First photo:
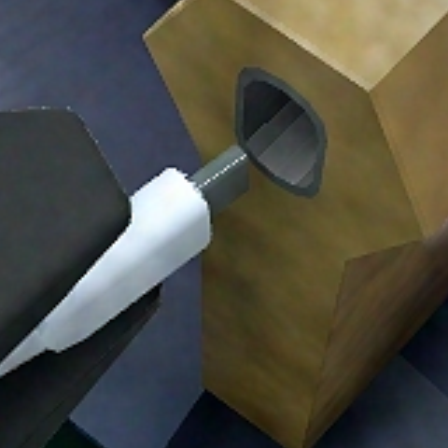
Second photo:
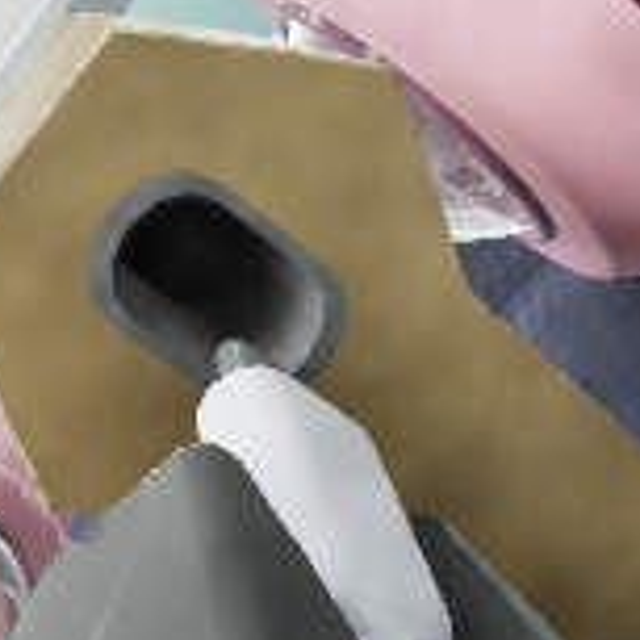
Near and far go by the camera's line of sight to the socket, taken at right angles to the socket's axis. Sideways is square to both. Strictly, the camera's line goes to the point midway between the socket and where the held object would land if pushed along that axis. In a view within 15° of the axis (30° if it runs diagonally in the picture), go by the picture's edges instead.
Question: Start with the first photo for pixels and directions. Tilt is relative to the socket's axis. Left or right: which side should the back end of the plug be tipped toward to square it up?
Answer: Right
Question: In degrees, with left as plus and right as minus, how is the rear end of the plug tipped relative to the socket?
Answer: +8°
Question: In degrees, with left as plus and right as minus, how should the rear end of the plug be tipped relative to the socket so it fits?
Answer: -8°
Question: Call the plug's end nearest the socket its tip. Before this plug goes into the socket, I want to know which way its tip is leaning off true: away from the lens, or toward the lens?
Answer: Toward the lens
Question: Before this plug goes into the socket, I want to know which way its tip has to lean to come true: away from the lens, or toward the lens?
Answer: Away from the lens
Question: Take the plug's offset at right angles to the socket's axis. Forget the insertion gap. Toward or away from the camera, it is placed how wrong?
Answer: Too far away from the camera
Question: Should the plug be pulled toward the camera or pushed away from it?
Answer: pulled
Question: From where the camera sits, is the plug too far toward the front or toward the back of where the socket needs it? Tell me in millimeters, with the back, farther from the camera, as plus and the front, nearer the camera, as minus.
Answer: +6 mm
